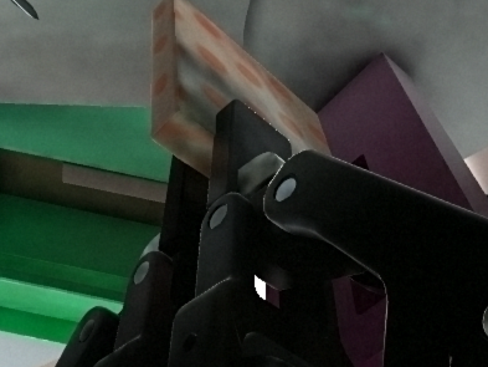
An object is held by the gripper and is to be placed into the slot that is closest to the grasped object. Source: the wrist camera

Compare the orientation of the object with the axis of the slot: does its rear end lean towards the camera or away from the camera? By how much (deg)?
Towards, 14.2 deg
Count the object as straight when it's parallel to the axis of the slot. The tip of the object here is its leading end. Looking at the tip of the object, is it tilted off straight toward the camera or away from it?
Away
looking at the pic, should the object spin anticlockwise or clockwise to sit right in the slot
anticlockwise
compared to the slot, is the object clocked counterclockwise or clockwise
clockwise
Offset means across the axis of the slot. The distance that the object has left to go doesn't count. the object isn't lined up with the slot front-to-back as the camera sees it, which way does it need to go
forward, toward the camera
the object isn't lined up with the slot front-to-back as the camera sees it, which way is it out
back, away from the camera
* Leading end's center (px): [326, 183]
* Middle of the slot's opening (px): [360, 222]
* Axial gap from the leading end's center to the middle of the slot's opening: 11.6 mm
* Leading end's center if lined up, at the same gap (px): [335, 201]
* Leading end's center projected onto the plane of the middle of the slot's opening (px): [350, 203]
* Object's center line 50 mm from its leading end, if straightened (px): [214, 92]
